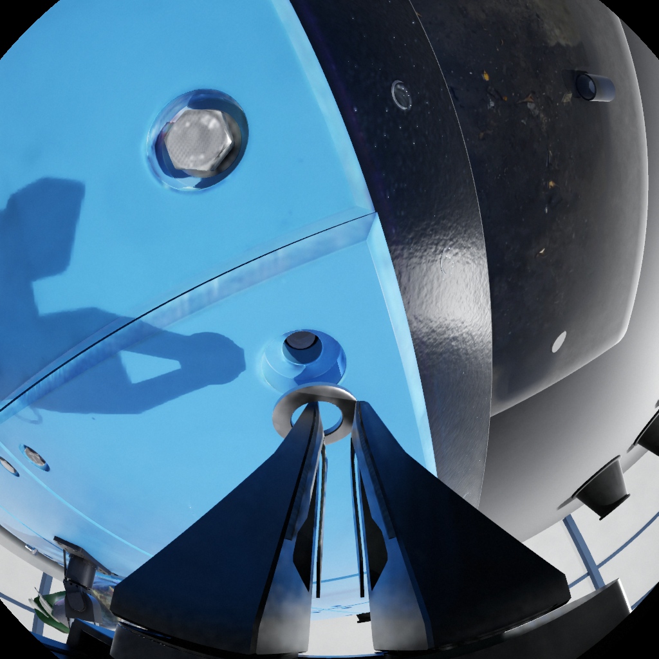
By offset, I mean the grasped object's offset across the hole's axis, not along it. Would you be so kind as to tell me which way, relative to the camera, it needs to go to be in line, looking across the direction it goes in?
Away from the camera

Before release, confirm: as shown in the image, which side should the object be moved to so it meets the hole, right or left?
Left

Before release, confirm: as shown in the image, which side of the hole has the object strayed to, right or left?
Right
